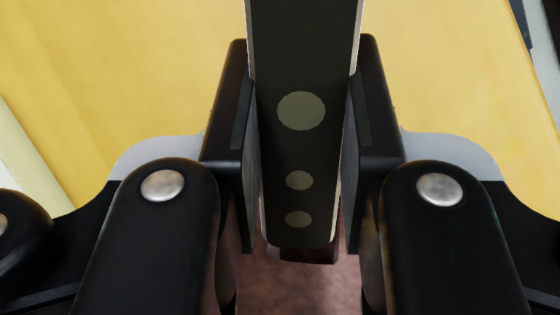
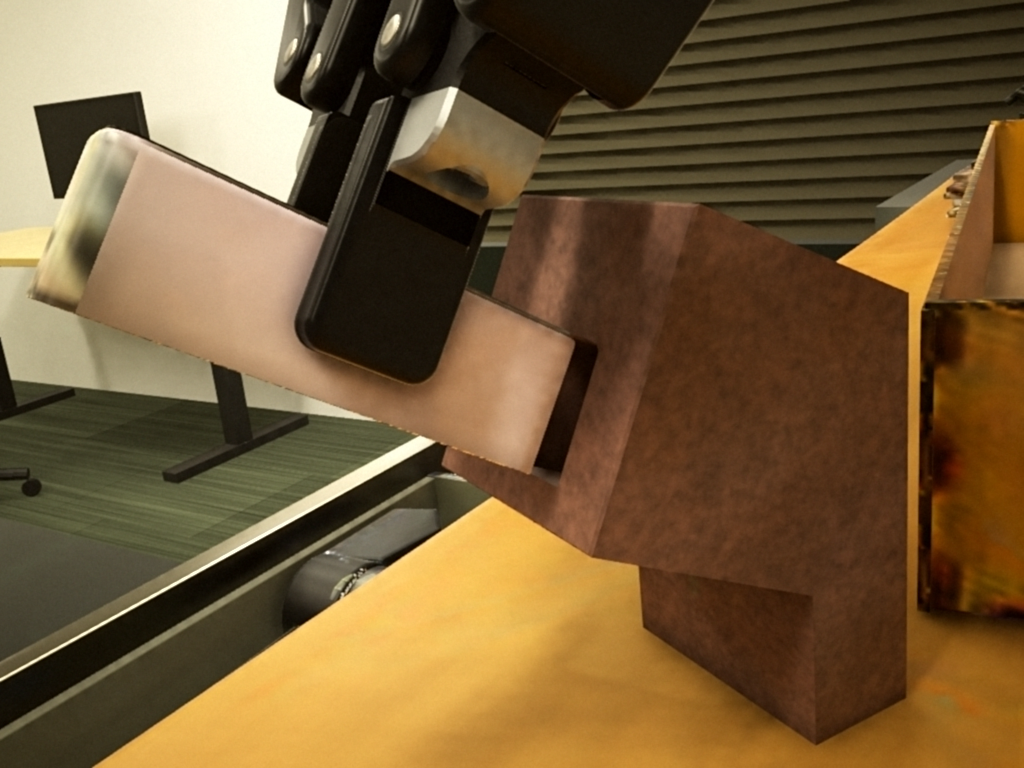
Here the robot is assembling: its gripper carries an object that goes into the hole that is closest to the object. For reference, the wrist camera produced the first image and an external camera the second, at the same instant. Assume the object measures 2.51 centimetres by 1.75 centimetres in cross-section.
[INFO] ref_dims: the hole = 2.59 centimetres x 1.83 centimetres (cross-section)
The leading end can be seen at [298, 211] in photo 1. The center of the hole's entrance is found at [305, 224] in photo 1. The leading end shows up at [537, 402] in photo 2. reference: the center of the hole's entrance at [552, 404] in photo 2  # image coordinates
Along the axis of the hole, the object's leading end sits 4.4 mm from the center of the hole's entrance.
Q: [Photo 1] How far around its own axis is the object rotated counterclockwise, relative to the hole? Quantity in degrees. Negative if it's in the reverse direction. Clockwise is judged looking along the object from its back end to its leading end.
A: 5

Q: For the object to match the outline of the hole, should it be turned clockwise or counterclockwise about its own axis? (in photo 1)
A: Clockwise

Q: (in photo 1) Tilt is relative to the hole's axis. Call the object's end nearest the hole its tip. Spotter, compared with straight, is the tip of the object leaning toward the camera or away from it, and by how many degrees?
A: Away from the camera, 6°

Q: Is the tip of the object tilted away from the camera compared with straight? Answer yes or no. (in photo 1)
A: yes

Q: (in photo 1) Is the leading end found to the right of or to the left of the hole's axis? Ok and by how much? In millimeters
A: Left, 2.1 mm

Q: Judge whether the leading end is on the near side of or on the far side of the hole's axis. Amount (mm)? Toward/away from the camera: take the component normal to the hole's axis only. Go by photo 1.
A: Far side, 0.3 mm

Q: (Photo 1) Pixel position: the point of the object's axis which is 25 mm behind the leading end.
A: [299, 141]

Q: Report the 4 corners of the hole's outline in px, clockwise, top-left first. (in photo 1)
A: [279, 189], [340, 195], [338, 266], [264, 258]

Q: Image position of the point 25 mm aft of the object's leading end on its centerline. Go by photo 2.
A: [416, 353]

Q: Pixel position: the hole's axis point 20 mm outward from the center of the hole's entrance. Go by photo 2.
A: [455, 378]

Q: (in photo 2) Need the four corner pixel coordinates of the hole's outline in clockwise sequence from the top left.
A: [547, 327], [601, 342], [557, 487], [507, 460]

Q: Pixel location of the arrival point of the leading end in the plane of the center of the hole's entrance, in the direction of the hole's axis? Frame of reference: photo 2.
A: [558, 407]

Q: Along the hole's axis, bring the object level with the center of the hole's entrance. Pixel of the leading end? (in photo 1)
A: [297, 223]
